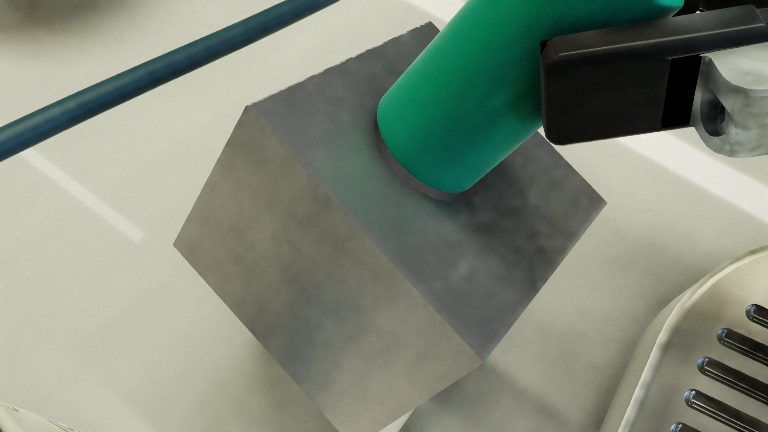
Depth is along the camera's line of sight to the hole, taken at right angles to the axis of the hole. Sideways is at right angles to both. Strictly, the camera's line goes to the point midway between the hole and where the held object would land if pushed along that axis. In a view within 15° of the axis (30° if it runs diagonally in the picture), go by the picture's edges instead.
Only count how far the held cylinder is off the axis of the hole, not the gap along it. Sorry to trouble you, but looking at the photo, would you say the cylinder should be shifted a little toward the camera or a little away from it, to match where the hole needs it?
away

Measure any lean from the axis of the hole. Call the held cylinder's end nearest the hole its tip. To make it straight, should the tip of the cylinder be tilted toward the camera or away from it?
The tip should be tilted 2° away from the camera.

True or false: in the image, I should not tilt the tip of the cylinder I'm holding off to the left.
True

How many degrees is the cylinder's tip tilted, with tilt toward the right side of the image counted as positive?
-4°

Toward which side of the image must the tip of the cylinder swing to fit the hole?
Right

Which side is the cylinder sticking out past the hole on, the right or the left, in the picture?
left

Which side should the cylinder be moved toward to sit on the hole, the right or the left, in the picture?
right

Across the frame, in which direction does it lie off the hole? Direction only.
left
